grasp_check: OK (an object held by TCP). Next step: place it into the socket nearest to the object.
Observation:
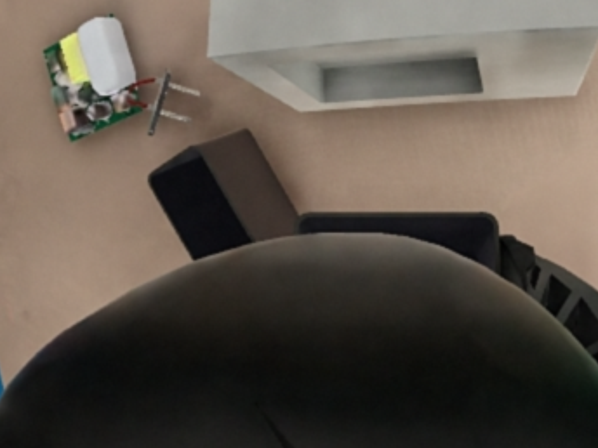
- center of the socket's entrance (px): (386, 79)
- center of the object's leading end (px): (398, 232)
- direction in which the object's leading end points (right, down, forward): [0.00, -0.95, 0.32]
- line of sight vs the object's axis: 77 degrees
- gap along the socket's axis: 48.9 mm
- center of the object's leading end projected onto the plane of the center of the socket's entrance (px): (394, 75)

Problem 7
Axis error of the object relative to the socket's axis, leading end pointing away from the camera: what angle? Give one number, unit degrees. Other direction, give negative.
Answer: 12

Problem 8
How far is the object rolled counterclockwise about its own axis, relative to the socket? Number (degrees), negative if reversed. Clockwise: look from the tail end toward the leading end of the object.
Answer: -9

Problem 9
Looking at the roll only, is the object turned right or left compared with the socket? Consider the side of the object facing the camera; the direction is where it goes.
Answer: right

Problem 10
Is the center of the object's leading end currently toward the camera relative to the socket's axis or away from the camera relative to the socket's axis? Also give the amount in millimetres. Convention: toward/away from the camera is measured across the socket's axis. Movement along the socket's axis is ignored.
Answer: Can't tell exactly from this view: probably between 10.0 mm toward and 0.0 mm. A closer look or another angle would help.

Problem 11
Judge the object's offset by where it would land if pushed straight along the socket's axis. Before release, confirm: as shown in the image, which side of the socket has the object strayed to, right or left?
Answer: Right
